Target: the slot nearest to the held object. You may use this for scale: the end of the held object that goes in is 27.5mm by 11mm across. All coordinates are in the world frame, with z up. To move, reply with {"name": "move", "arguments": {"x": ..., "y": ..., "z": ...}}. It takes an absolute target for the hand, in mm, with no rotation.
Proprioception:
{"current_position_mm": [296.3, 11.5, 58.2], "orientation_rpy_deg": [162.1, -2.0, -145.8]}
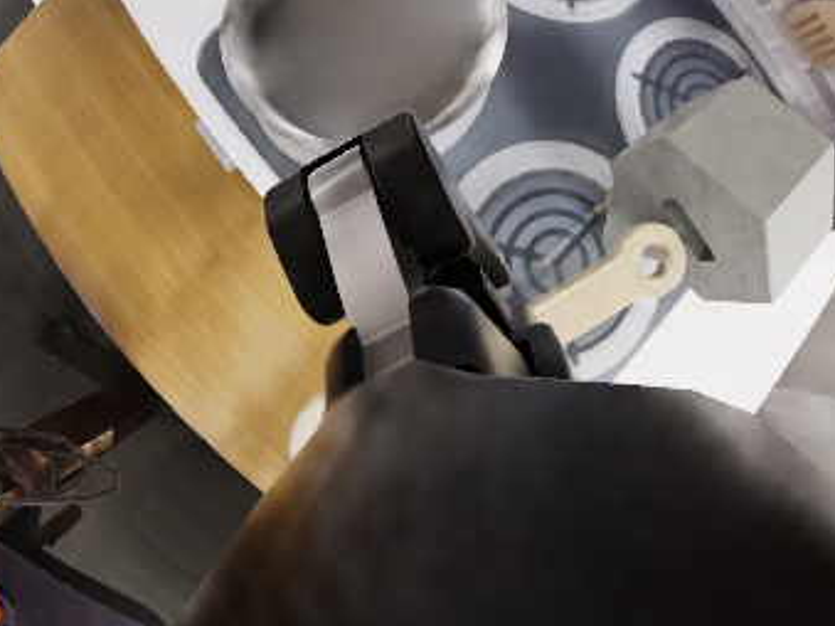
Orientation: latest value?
[162.1, -2.0, -145.8]
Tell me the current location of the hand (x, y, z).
[296.3, 11.5, 58.2]
